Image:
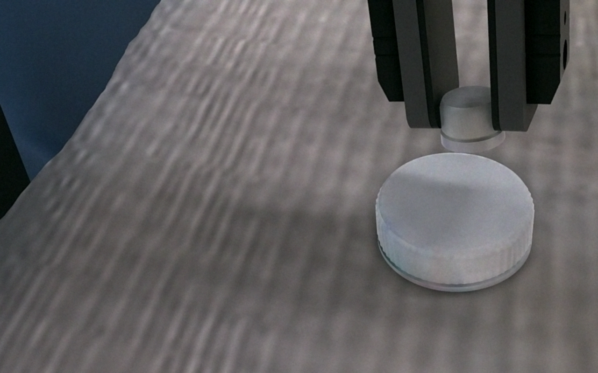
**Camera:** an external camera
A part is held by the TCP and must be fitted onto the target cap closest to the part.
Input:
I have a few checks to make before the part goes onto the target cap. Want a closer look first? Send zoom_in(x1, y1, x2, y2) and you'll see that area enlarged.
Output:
zoom_in(258, 33, 598, 373)
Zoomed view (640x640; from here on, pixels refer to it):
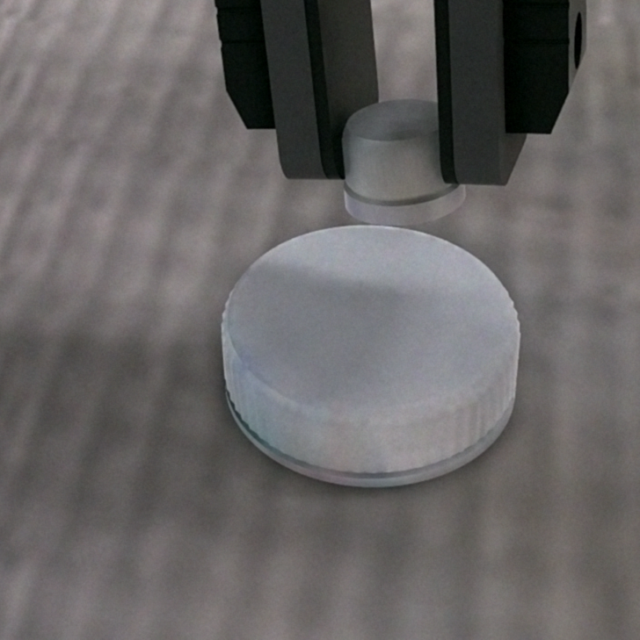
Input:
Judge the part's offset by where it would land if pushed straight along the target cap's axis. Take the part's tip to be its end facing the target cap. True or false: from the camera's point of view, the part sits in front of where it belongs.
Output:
True
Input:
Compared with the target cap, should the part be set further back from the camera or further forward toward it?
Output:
Further back
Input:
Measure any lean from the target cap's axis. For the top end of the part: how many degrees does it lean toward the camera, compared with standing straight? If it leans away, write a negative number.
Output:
-12°
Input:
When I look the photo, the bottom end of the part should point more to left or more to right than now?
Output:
left
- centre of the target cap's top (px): (368, 311)
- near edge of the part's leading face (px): (403, 226)
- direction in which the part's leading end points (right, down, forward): [0.18, 0.87, 0.47]
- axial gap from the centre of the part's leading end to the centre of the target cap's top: 21.0 mm
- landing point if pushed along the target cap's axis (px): (399, 327)
